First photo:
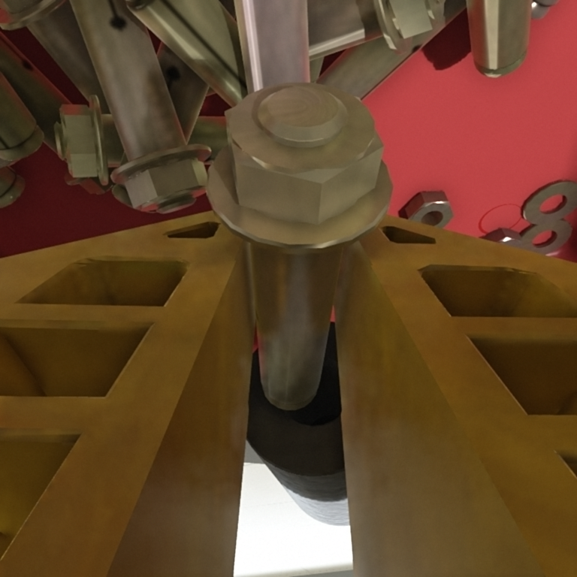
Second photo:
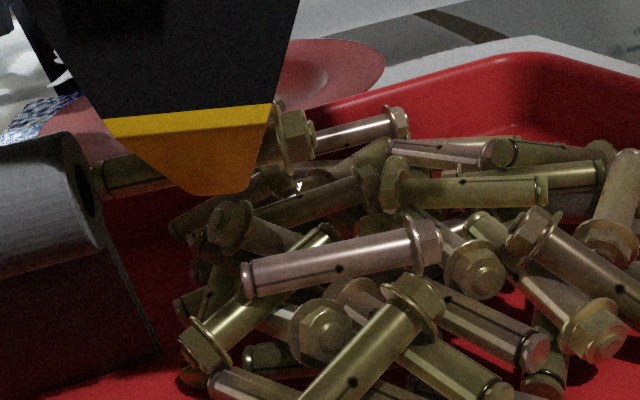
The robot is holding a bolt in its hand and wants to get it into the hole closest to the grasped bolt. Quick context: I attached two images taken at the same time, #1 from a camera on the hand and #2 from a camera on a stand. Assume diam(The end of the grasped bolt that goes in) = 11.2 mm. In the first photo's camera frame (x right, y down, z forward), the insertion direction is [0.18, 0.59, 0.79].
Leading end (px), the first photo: (290, 384)
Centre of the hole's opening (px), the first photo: (314, 388)
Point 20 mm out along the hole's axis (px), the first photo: (298, 339)
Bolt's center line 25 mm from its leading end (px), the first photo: (293, 317)
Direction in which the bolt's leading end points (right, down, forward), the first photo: [-0.02, 0.58, 0.81]
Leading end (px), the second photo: (99, 181)
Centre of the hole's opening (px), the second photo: (85, 190)
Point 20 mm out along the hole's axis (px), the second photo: (159, 171)
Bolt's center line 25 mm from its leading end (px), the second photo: (187, 161)
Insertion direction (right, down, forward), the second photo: [-0.95, 0.27, -0.13]
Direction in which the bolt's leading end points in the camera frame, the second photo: [-0.98, 0.21, 0.06]
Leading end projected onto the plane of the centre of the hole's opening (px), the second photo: (86, 184)
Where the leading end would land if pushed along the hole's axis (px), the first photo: (293, 391)
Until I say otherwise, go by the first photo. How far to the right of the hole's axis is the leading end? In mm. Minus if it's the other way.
-4.2
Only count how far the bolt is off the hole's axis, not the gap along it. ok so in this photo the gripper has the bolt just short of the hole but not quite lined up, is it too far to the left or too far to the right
too far to the left
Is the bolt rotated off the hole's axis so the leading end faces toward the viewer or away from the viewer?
Away
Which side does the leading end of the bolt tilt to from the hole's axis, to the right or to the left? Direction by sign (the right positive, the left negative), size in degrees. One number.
-10
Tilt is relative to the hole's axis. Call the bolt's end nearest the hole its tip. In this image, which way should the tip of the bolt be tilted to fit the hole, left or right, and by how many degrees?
Right, 10 degrees
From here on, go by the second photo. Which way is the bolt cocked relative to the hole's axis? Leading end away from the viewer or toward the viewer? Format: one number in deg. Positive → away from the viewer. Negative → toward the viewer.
11
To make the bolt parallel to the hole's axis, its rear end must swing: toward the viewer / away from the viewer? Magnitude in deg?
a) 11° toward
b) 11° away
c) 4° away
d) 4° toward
b
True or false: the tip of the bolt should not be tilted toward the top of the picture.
True
